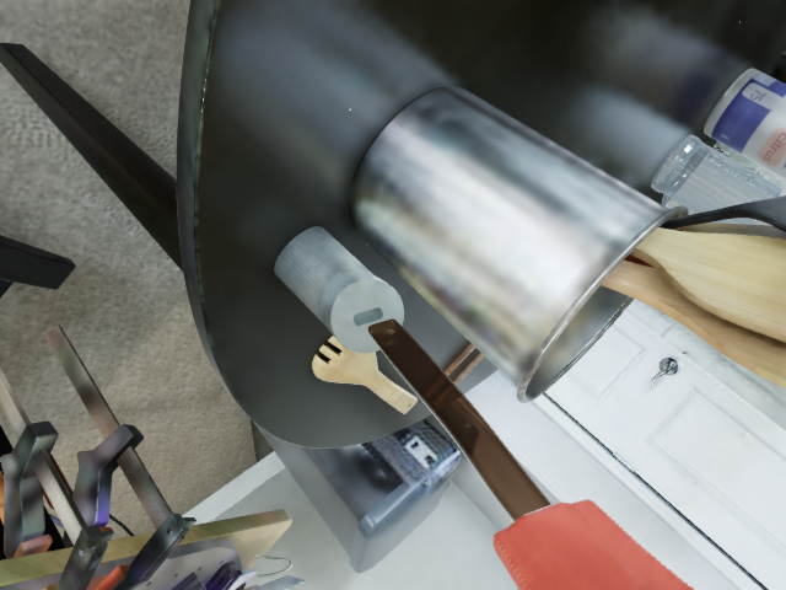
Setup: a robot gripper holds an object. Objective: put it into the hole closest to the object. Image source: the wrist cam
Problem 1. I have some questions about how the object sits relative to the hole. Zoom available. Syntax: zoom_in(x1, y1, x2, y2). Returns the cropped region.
zoom_in(310, 280, 440, 410)
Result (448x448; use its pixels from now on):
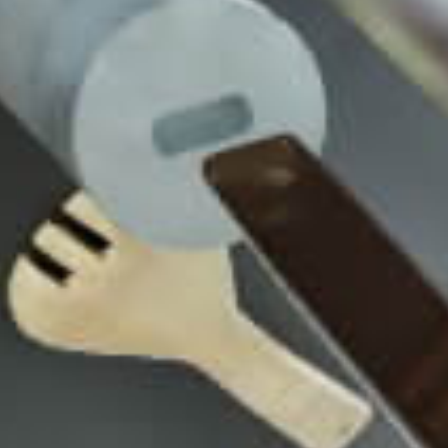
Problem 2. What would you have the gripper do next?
Tilt the object's rear end 2.3° right and 2.3° toward the top of the picture, pivoting on its leading end. Shift the object 4.0 mm left and 2.5 mm toward the top of the picture. Then guide it straight in.
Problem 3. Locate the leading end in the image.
[247, 156]
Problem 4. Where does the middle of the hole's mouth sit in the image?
[201, 125]
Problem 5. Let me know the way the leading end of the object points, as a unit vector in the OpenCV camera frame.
[-0.27, -0.25, 0.93]
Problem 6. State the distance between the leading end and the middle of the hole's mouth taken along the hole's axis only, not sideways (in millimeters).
11.6
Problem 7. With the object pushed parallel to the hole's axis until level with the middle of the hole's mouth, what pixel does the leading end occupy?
[226, 138]
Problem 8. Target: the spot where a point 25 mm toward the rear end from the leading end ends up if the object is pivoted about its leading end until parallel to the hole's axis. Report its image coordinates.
[298, 201]
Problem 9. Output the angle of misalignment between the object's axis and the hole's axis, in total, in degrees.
3.3
